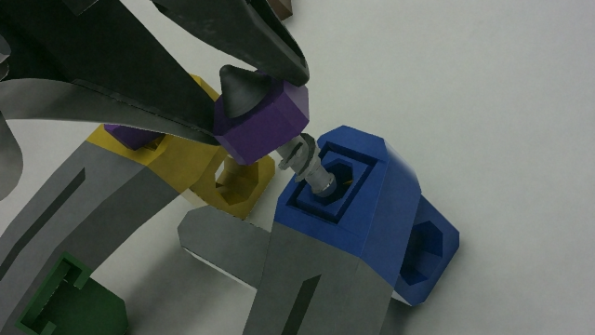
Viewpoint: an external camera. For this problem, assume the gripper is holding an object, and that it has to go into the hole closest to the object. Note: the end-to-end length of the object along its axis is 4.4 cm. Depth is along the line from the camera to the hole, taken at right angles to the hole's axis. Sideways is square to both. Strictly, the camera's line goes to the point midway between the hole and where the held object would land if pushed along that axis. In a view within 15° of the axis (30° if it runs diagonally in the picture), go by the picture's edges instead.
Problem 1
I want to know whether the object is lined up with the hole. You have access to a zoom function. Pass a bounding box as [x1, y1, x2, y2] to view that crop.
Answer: [280, 110, 430, 260]
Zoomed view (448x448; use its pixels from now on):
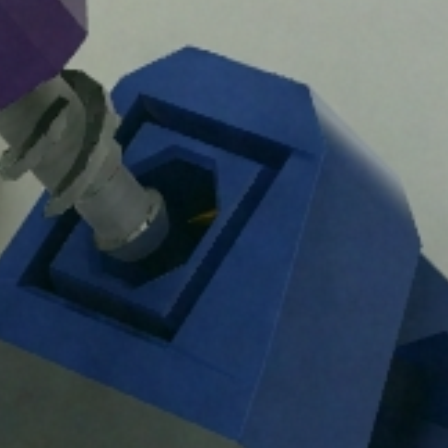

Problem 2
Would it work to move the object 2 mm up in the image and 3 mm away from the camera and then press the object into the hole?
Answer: No. Swing the object's tail end 6 degrees down in the image and 13 degrees toward the camera, pivoting on its leading end. Then make that move, and slide it straight in.

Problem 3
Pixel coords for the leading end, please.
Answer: [145, 240]

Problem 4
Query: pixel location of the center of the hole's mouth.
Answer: [152, 217]

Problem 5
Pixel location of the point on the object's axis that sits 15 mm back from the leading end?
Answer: [42, 120]

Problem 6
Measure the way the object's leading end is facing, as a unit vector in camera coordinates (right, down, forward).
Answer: [0.58, 0.67, 0.46]

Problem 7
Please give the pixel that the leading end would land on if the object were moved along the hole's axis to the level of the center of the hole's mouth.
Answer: [155, 249]
